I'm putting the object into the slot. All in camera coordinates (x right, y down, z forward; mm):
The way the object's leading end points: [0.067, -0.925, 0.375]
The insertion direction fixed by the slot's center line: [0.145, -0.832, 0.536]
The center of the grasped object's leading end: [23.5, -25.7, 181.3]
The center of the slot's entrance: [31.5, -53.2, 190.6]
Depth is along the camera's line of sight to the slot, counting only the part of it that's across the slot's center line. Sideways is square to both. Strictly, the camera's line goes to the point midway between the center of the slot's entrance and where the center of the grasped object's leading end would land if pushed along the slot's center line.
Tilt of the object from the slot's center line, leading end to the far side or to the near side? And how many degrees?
Near side, 11 degrees
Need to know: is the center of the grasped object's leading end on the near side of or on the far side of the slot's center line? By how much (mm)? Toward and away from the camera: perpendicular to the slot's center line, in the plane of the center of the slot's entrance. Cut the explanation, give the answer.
Far side, 7 mm
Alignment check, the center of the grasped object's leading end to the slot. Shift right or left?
Right
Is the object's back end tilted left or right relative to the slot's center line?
Right
